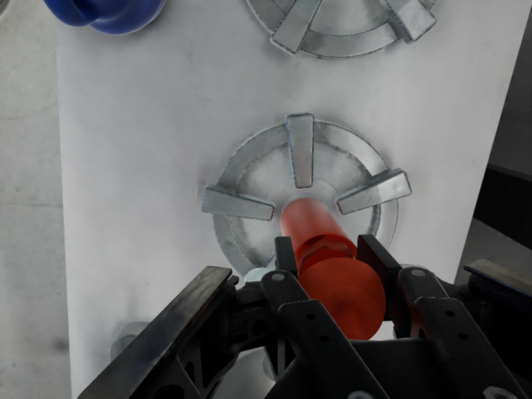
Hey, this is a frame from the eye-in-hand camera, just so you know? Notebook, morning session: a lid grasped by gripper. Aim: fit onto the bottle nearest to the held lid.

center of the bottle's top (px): (329, 274)
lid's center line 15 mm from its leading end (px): (345, 324)
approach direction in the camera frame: [0.01, -0.27, 0.96]
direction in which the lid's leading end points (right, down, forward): [-0.03, -0.38, 0.92]
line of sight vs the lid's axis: 39°
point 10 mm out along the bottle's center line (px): (332, 284)
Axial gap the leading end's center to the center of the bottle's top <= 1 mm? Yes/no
no
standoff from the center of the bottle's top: 30 mm
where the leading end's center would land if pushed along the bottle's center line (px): (325, 262)
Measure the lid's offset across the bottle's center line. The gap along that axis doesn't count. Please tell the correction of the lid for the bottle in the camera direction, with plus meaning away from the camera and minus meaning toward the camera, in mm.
+6 mm
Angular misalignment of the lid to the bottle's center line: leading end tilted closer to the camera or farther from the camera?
closer
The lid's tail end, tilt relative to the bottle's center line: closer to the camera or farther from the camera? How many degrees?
7° farther
